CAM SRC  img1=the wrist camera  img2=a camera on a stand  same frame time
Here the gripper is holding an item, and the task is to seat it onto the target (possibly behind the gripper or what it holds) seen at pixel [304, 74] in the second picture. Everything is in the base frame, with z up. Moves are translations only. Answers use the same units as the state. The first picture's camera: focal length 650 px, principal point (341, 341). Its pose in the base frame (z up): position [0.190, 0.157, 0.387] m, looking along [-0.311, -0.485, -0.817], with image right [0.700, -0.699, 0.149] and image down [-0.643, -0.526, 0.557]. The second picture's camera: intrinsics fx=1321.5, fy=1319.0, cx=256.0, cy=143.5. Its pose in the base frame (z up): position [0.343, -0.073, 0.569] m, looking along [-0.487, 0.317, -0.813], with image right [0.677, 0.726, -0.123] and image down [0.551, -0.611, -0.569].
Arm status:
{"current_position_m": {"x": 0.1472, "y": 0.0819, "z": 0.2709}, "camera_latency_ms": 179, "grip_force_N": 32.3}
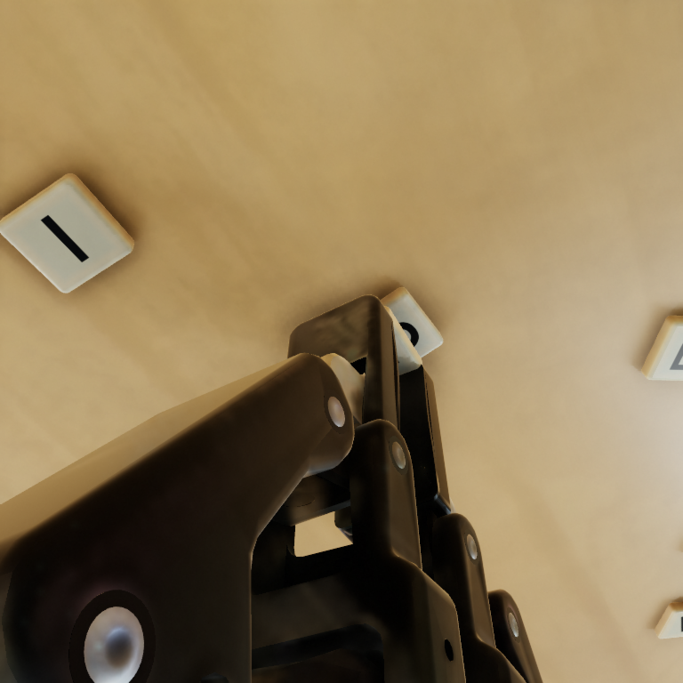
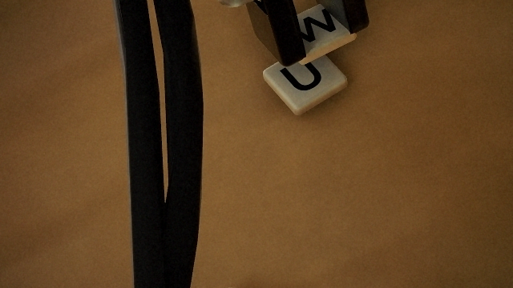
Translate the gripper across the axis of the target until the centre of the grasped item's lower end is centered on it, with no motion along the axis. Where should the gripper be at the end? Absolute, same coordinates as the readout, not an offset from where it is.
{"x": 0.1497, "y": 0.0737, "z": 0.2709}
